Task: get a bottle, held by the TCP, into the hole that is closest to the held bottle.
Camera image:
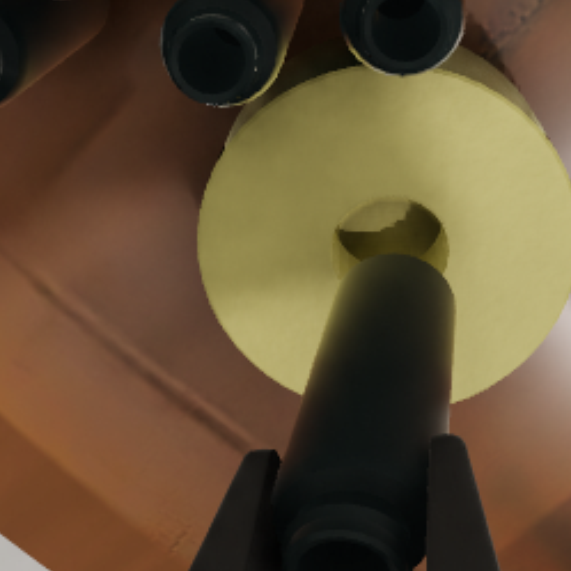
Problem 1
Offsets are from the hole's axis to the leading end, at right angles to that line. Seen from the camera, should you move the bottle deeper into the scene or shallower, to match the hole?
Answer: Deeper
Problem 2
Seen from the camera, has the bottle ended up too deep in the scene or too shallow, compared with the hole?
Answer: Too shallow
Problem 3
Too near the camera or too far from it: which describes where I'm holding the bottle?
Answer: Too near the camera.
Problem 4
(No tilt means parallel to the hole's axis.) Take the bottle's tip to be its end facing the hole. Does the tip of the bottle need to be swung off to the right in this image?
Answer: No.
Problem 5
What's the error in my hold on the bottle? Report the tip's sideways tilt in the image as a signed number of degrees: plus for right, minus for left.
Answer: 6°
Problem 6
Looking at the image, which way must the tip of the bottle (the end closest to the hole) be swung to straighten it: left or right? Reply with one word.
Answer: left
